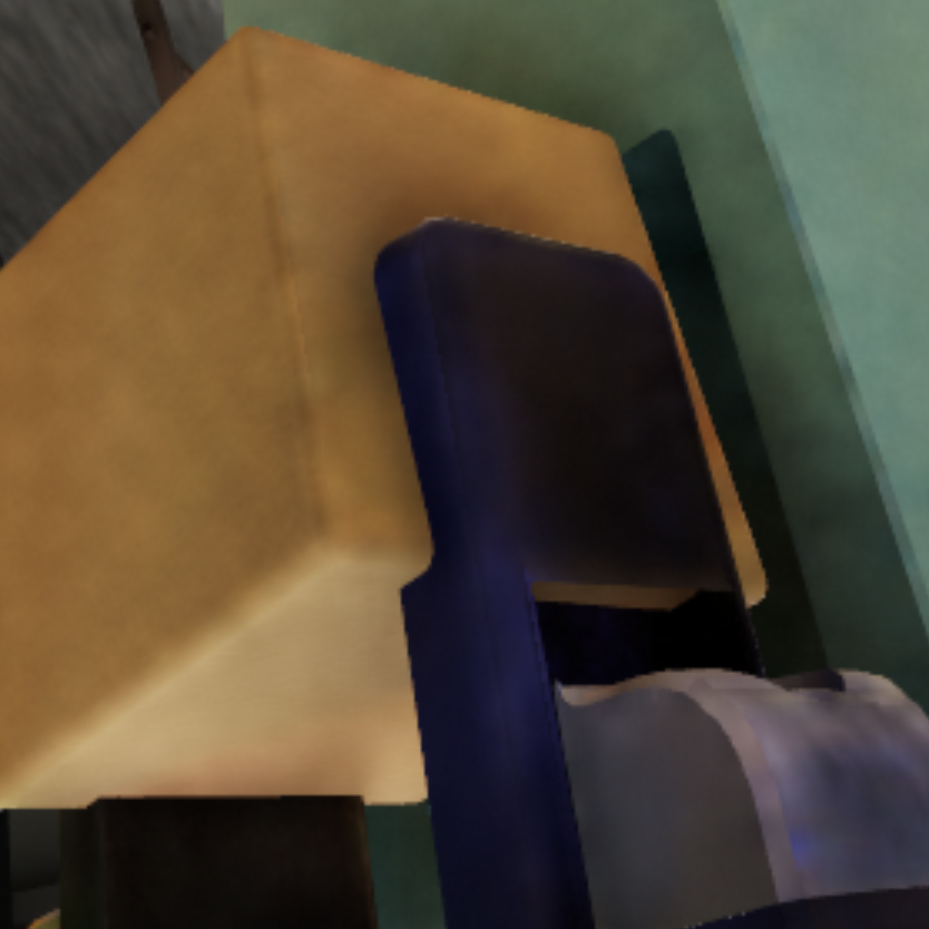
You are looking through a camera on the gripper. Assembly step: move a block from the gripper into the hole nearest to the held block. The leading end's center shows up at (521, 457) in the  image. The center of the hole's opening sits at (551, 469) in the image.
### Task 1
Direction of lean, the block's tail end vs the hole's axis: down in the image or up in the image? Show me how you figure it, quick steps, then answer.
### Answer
Leading end at (521, 457)
30 mm back along its center line: (200, 409)
If it were straight, that would be at (194, 431)
The difference has a component of 21.9 px up in the image
At about 16.22 px/mm, that's 21.9 / 16.22 = 1.4 mm
Its tail end leans asin(1.4 / 30) = 3° that way, so its leading end points down in the image
So: Up
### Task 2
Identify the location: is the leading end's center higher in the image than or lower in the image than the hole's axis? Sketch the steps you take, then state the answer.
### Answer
Leading end at (521, 457), hole at (551, 469)
Gap along the axis ≈ 3.0 mm
Pushed straight in, it lands at (550, 459)
Its miss has a component of 9.4 px up in the image
Scale that way ≈ 14.03 px/mm
Offset = 9.4 / 14.03 = 0.7 mm
So: Higher
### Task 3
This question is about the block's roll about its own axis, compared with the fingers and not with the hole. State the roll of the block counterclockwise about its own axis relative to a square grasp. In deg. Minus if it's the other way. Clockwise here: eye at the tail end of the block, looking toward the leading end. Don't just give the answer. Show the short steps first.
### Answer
Across its leading end, its midline runs from (467, 251) to (587, 709)
Square in the fingers, that would run from (482, 241) to (568, 718)
So it's rolled about 6° counterclockwise
So: 6
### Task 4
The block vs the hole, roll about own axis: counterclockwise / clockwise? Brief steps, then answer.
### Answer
Across its leading end, its midline runs from (467, 251) to (587, 709)
Matched to the hole, that would run from (483, 240) to (567, 719)
So it's rolled about 7° counterclockwise
So: Counterclockwise
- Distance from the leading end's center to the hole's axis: 0.7 mm
